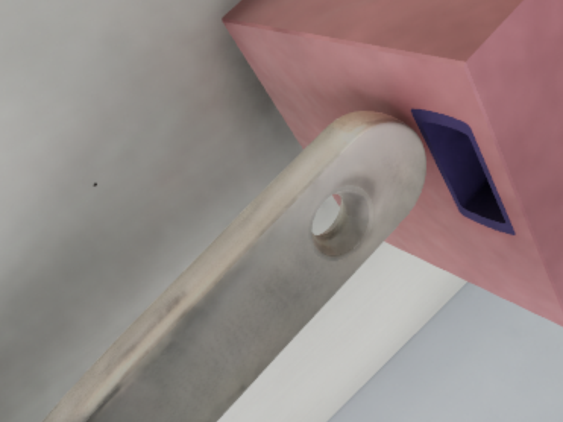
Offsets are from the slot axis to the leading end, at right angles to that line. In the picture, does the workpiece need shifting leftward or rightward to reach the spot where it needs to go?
It needs shifting rightward.
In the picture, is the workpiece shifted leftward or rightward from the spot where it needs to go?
It's shifted leftward.
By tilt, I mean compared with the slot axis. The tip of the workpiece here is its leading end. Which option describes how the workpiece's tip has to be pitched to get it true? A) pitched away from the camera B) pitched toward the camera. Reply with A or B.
A
